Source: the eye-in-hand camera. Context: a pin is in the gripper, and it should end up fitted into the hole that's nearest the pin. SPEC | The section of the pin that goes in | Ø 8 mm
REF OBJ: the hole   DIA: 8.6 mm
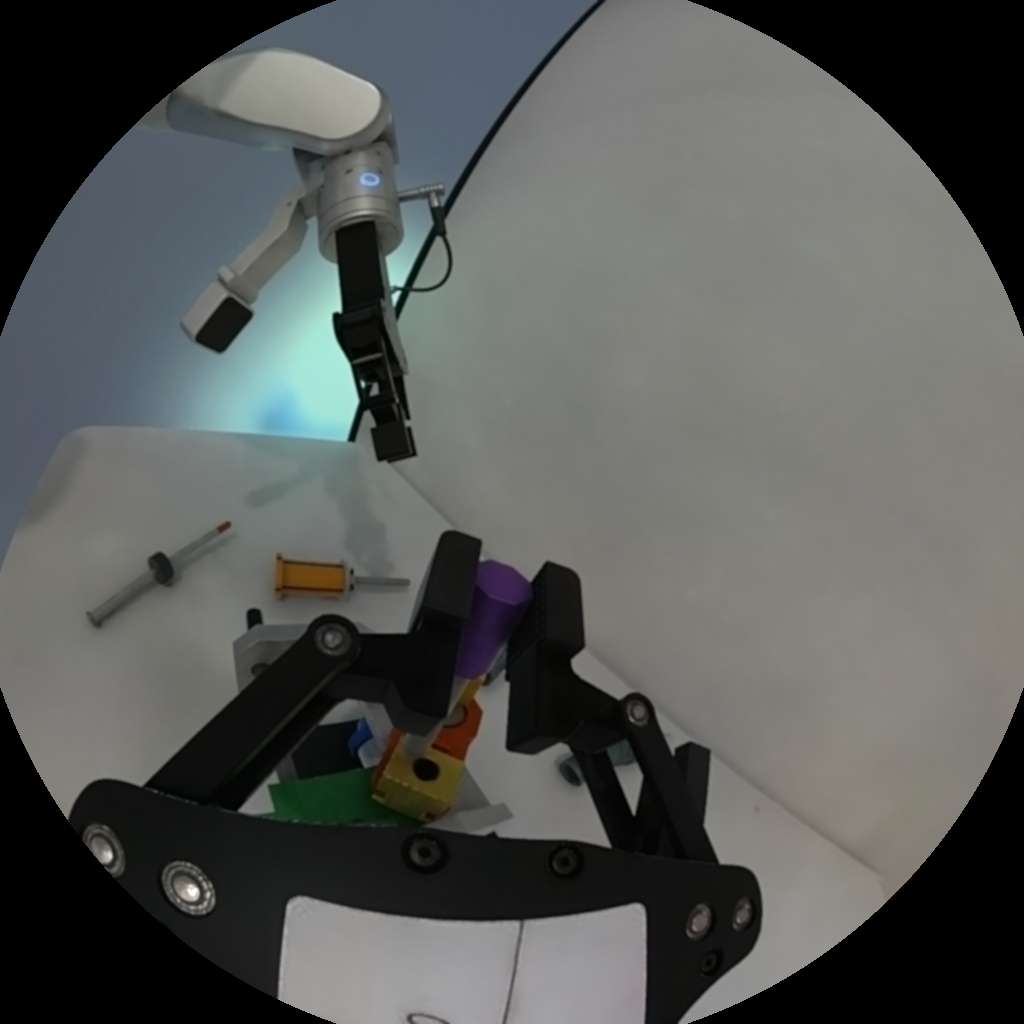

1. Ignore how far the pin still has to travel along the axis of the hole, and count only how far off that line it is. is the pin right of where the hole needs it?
no
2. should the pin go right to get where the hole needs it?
yes
